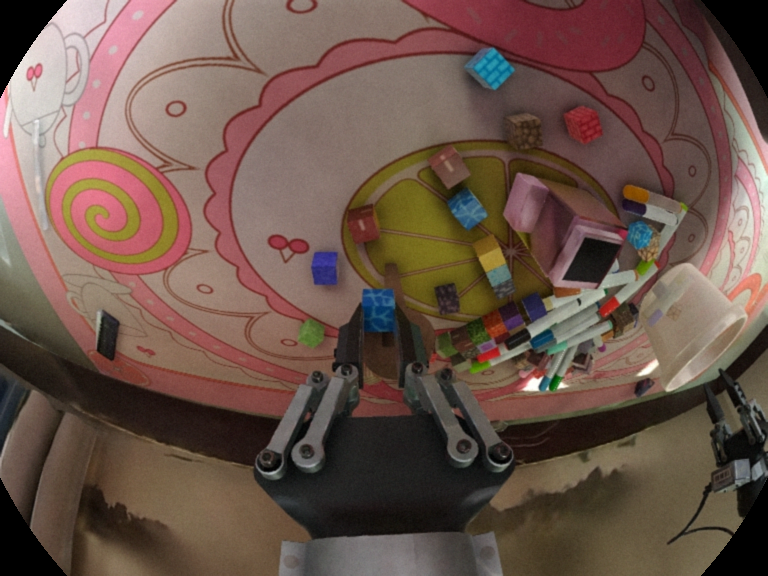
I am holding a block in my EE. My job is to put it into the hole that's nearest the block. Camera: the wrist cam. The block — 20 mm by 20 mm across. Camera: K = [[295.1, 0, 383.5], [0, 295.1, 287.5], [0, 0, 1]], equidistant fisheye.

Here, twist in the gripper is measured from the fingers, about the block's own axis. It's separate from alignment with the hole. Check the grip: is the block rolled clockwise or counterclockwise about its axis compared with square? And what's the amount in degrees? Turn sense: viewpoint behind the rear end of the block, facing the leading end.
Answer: clockwise, 1°
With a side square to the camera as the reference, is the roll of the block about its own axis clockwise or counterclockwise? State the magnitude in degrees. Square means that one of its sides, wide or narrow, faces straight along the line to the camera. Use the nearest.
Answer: counterclockwise, 1°
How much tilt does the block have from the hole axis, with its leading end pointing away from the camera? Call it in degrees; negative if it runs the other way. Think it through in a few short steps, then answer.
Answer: Leading end at (378, 322)
20 mm back along its center line: (378, 296)
If it were straight, that would be at (378, 300)
The difference has a component of 4.4 px farther from the camera
At about 1.16 px/mm, that's 4.4 / 1.16 = 3.8 mm
Its rear end leans asin(3.8 / 20) = 11° that way, so its leading end points closer to the camera
So: -11
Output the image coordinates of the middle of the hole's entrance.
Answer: (397, 333)
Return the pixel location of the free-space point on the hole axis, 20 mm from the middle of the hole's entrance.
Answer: (399, 314)
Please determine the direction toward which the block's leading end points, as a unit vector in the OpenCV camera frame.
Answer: [-0.02, 0.85, 0.53]
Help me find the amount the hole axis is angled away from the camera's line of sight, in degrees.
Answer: 39°
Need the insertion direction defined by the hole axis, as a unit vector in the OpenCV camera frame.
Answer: [-0.03, 0.73, 0.68]
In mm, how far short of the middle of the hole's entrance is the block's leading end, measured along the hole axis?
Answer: 9.6 mm
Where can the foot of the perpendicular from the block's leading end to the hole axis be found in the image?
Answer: (398, 324)
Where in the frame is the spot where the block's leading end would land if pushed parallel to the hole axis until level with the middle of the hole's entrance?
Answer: (377, 331)
